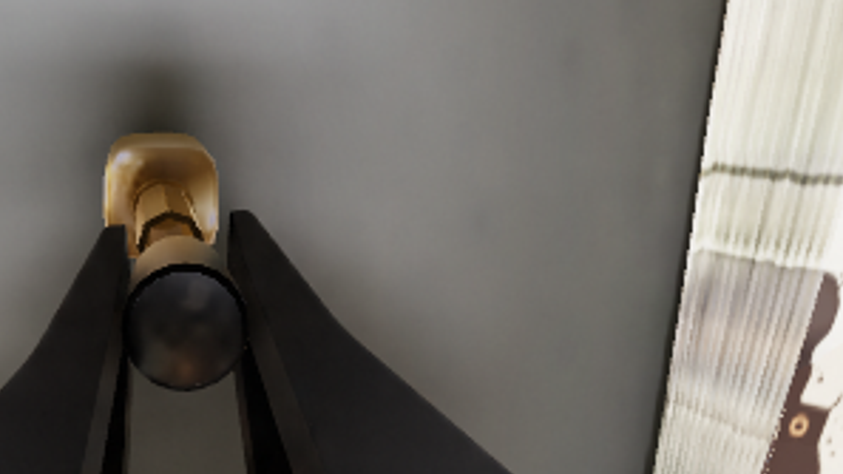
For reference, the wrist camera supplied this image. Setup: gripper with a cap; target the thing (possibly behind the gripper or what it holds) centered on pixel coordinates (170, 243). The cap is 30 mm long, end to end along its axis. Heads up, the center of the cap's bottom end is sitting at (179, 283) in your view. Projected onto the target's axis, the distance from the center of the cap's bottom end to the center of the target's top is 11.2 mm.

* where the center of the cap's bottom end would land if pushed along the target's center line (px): (175, 262)
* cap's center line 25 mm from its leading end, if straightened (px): (193, 347)
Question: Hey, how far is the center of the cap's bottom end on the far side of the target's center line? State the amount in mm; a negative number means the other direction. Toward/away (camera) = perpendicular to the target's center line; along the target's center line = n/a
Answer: 4
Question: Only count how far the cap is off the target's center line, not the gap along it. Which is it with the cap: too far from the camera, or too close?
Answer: Too far from the camera, 4 mm.
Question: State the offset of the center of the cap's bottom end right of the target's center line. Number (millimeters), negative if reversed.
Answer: 0
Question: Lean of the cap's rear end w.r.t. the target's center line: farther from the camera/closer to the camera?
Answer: closer
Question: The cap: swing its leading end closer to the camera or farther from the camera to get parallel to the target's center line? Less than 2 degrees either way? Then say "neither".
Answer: closer
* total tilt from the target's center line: 9 degrees
